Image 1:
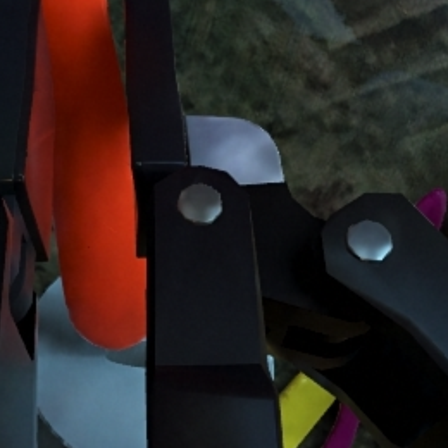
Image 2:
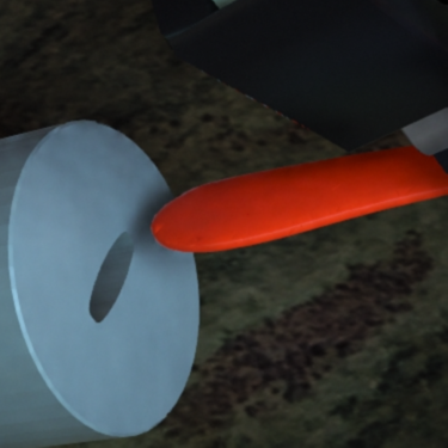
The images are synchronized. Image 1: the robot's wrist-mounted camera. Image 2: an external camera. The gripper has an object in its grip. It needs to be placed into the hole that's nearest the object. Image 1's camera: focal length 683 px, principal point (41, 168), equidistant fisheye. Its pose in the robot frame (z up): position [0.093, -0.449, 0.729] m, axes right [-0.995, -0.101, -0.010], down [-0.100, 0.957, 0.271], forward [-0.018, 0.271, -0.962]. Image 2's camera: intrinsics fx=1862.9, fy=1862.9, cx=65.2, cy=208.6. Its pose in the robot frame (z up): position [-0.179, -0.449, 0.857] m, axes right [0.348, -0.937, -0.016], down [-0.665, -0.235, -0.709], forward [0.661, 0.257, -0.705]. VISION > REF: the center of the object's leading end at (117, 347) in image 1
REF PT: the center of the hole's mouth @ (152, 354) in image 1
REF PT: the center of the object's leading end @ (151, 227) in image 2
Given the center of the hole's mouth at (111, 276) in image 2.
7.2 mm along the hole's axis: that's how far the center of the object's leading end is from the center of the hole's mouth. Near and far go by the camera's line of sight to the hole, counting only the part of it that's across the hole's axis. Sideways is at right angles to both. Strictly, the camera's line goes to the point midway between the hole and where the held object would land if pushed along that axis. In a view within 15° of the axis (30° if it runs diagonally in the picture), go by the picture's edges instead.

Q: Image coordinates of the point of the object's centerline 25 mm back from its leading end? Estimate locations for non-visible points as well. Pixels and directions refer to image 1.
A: (108, 271)
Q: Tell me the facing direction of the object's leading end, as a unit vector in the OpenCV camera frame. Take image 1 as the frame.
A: [0.15, 0.80, 0.58]
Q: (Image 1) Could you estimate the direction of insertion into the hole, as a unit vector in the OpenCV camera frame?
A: [-0.08, 0.67, 0.73]
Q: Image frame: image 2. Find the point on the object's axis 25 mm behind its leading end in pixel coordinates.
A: (272, 203)
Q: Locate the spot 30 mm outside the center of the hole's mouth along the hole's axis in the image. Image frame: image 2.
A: (240, 252)
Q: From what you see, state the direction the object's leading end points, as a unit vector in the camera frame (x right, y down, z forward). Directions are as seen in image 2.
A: [-0.93, 0.19, 0.32]
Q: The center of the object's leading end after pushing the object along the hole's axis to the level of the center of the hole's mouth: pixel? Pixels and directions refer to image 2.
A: (121, 233)
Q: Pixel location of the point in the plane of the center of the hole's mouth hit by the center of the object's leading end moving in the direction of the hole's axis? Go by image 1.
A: (112, 361)
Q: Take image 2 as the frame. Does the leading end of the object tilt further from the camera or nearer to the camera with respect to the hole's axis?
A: Nearer
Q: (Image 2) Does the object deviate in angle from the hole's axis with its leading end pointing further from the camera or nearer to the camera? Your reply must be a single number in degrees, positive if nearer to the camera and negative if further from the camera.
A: 18
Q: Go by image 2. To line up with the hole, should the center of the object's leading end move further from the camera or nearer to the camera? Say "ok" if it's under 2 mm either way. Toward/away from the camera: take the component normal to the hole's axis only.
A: Nearer
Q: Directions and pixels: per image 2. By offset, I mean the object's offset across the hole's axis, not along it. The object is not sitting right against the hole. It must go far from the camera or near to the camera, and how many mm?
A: Near to the camera, by 6 mm.
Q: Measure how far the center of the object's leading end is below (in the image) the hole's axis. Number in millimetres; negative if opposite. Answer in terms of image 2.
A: -8
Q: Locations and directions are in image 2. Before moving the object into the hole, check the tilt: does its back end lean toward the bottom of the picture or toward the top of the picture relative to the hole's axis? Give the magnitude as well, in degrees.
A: 0 degrees
